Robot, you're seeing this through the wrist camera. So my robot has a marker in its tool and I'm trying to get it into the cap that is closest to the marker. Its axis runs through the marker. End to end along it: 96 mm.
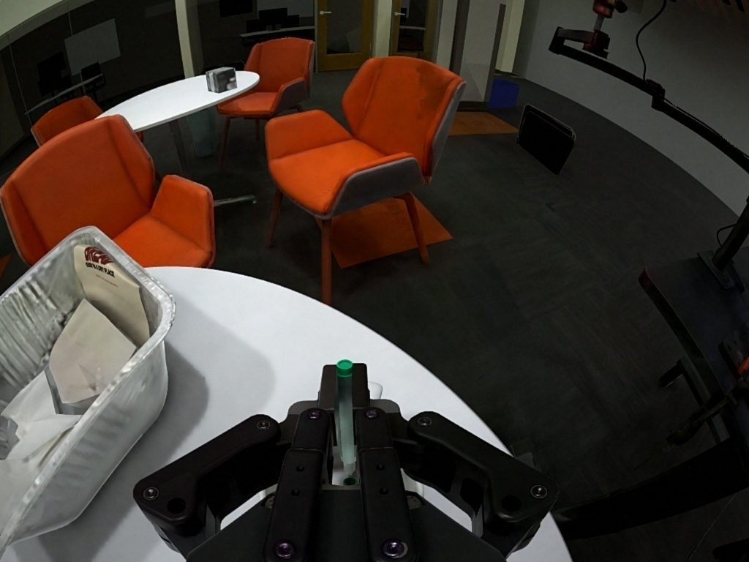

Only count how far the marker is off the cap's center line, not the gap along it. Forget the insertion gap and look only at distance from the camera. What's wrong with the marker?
Too close to the camera.
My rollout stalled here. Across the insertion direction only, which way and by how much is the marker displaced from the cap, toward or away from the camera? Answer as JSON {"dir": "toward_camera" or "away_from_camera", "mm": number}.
{"dir": "toward_camera", "mm": 2.2}
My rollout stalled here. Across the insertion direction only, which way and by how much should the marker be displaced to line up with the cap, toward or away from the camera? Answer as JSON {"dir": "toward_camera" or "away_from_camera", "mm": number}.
{"dir": "away_from_camera", "mm": 2.2}
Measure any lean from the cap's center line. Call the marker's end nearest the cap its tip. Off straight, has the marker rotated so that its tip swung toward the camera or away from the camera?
Away from the camera
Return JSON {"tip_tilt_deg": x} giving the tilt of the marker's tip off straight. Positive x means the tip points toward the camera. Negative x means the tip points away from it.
{"tip_tilt_deg": -8.2}
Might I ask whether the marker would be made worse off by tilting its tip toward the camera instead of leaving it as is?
No
